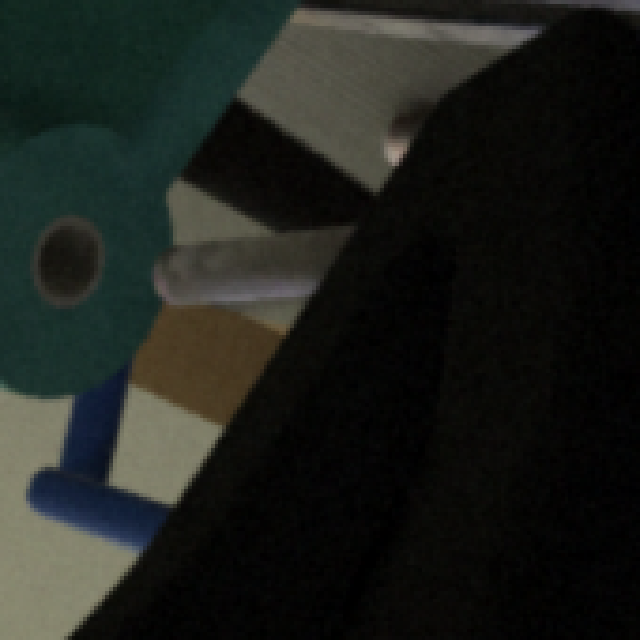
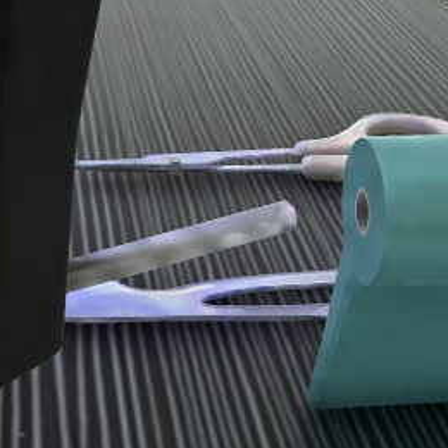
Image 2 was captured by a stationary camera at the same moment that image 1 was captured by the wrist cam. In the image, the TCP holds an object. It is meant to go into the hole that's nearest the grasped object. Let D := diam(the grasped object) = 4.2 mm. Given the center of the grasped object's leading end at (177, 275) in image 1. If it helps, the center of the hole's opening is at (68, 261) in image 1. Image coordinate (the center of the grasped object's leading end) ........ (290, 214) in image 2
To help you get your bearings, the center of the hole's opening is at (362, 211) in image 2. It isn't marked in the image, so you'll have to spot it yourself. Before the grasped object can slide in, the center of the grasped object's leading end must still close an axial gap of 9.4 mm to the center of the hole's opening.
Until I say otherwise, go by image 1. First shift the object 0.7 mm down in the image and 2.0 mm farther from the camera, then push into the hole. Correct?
Not yet. That move goes the wrong way. Tilt the object's rear end 8° down in the image and 18° farther from the camera, pivoting on its leading end. Shift the object 0.7 mm down in the image and 2.0 mm closer to the camera. Then guide it straight in.
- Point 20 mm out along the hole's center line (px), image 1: (257, 305)
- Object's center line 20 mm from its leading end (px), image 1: (312, 261)
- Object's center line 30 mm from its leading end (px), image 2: (83, 272)
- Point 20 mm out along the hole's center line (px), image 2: (215, 215)
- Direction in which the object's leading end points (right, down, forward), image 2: [0.87, -0.23, 0.43]
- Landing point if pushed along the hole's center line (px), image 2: (357, 212)
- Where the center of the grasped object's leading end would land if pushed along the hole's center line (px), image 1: (92, 256)
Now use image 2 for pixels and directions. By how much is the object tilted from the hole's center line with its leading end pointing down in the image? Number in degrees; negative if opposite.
-12
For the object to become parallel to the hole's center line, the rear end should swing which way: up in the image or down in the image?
Up
